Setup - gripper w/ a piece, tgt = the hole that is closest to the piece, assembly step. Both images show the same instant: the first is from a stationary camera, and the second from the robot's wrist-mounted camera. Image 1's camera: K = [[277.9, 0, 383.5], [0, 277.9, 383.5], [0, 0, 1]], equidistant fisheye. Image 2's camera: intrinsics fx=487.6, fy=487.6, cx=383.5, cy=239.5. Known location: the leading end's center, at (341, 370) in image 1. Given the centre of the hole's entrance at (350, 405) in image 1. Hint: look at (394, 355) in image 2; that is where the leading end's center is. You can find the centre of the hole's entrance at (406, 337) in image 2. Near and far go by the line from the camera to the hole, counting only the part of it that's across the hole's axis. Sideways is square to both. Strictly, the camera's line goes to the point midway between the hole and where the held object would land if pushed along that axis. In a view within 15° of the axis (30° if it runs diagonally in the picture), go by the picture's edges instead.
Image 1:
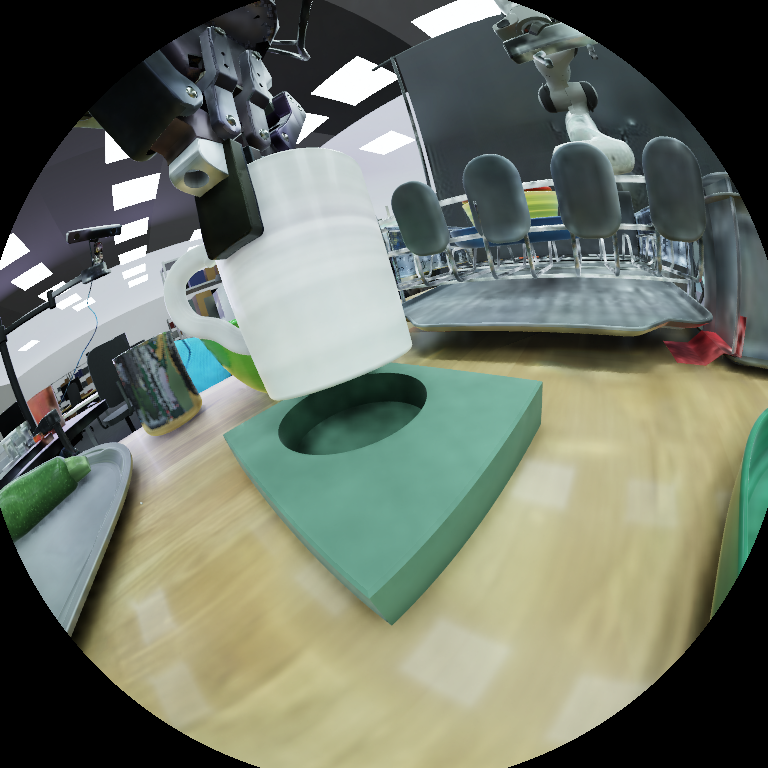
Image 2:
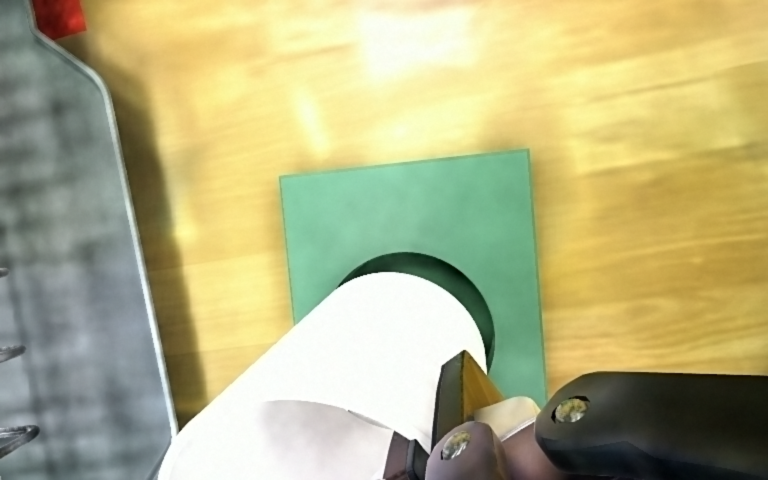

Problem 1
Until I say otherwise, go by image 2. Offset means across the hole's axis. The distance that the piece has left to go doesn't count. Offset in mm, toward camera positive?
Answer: -2.9 mm
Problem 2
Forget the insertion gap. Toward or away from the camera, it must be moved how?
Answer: Toward the camera
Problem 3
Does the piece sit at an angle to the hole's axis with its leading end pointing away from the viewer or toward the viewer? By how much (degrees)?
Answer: 10.6° toward
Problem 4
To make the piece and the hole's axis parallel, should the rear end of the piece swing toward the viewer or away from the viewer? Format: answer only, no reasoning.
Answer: toward
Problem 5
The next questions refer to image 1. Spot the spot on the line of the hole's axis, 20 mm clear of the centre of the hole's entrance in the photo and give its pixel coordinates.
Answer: (336, 363)
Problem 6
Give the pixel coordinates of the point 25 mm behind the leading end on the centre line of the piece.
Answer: (321, 315)
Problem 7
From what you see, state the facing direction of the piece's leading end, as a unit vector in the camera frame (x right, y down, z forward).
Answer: [0.32, 0.92, 0.22]
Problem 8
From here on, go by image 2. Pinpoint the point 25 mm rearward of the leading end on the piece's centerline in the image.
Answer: (379, 393)
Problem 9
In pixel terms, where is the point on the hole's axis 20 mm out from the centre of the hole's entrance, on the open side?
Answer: (398, 352)
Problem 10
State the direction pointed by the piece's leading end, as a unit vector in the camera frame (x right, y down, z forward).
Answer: [0.21, -0.25, 0.95]
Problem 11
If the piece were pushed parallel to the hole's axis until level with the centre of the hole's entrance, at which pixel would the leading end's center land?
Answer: (401, 343)
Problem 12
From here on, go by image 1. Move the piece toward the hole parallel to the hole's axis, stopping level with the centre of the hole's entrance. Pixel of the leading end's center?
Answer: (351, 402)
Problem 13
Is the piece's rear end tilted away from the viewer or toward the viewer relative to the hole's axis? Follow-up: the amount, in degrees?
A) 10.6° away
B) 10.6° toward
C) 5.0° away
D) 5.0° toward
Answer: A
